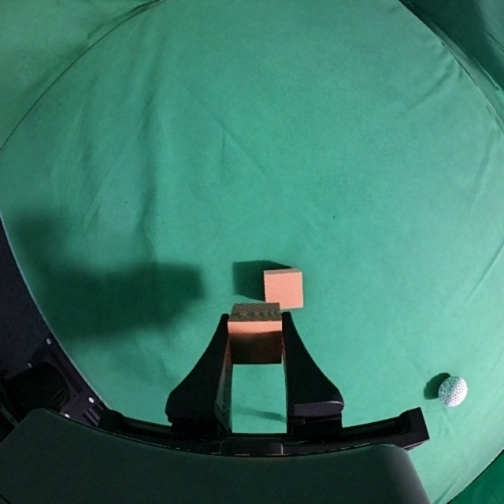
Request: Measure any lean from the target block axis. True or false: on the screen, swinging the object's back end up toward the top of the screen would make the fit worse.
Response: False

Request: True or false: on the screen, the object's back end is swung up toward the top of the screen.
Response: False

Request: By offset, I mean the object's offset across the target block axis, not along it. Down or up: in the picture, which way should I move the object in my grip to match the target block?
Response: up

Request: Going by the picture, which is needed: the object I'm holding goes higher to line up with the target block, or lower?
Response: higher

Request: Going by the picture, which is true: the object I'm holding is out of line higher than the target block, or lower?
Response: lower

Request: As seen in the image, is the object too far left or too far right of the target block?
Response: Too far left

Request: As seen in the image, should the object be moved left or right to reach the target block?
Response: Right

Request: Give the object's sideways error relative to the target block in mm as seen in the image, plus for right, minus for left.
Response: -20.7 mm
